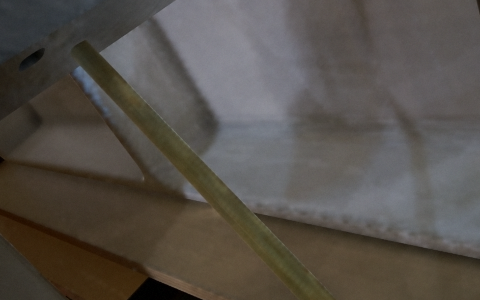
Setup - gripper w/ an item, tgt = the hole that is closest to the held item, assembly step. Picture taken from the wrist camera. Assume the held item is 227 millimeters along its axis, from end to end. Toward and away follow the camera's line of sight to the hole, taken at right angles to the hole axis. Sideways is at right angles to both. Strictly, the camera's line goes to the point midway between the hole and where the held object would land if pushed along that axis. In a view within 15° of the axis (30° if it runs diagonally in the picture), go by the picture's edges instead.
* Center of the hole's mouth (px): (31, 59)
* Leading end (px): (78, 47)
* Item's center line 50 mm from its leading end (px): (249, 227)
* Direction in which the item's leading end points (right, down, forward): [-0.67, -0.73, -0.12]
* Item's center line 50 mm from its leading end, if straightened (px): (249, 222)
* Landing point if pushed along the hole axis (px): (72, 41)
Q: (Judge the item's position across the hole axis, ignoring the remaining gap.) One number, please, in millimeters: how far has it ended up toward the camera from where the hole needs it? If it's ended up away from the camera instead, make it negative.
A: -7.7 mm
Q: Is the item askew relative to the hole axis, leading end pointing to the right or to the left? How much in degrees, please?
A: Right, 0.9°
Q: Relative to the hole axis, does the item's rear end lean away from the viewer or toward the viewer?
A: Toward
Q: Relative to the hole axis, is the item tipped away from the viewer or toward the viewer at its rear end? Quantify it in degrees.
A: Toward, 5.1°
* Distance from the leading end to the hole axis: 11.0 mm
